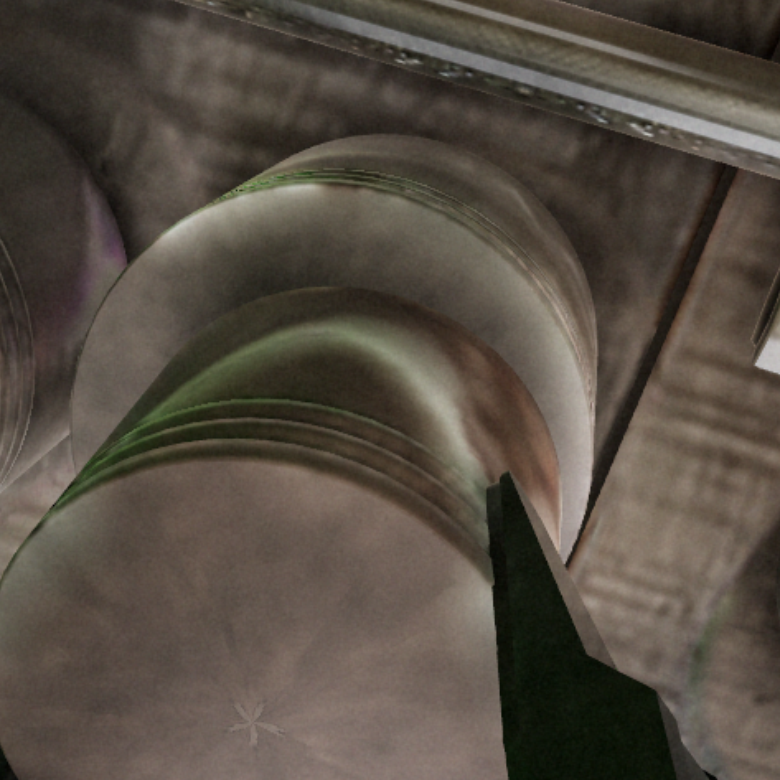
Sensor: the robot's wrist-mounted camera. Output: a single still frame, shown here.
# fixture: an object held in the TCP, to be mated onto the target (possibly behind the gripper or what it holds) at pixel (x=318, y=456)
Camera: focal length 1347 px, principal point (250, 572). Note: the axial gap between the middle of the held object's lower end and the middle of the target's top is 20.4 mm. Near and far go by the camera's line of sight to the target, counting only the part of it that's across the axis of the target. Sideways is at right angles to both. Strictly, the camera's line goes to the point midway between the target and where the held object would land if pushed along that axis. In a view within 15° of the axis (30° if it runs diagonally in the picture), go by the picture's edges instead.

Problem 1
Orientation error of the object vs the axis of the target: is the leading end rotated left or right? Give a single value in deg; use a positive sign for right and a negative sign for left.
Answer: -3
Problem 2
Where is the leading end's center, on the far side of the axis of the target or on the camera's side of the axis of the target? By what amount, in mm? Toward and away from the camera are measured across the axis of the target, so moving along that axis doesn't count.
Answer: 4.8 mm to the camera's side
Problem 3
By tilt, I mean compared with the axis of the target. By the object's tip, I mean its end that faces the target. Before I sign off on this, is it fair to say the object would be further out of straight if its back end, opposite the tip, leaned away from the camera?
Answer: Yes
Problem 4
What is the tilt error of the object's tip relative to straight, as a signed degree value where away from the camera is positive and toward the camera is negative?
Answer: -4°
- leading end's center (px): (340, 496)
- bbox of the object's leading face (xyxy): [133, 285, 561, 678]
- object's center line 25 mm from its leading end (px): (304, 589)
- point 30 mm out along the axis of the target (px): (272, 533)
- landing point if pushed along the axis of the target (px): (366, 447)
